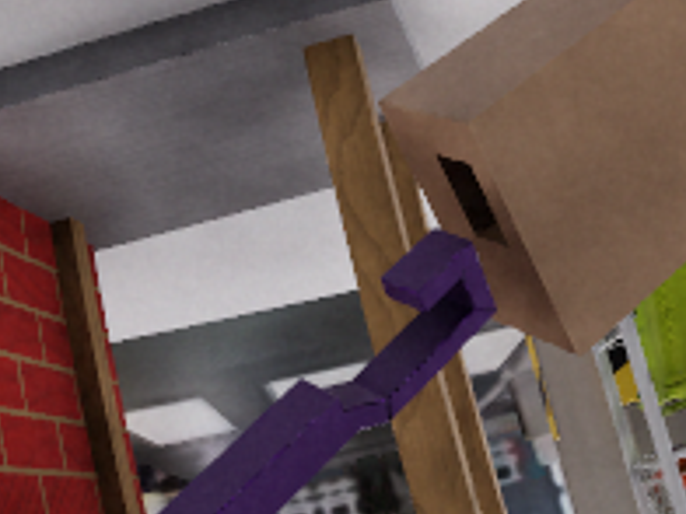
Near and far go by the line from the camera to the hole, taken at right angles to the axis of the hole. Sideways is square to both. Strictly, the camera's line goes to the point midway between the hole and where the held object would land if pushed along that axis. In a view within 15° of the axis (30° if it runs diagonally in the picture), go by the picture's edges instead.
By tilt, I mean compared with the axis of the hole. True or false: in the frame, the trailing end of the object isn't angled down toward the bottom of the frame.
False

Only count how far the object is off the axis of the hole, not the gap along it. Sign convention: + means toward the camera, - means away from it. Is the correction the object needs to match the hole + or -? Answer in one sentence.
The correction is -.

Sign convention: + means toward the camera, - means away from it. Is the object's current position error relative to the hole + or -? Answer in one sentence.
The error is +.

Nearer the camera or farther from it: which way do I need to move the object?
Farther from it.

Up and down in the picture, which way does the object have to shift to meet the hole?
Up

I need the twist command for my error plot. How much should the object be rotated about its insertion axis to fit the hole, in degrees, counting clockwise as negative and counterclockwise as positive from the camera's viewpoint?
11°

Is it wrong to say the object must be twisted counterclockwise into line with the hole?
No

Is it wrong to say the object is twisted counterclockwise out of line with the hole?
Yes

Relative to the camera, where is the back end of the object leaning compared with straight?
Toward the camera

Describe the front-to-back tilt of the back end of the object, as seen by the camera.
Leaning toward the camera

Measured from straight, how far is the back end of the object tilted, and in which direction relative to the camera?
6°, toward the camera
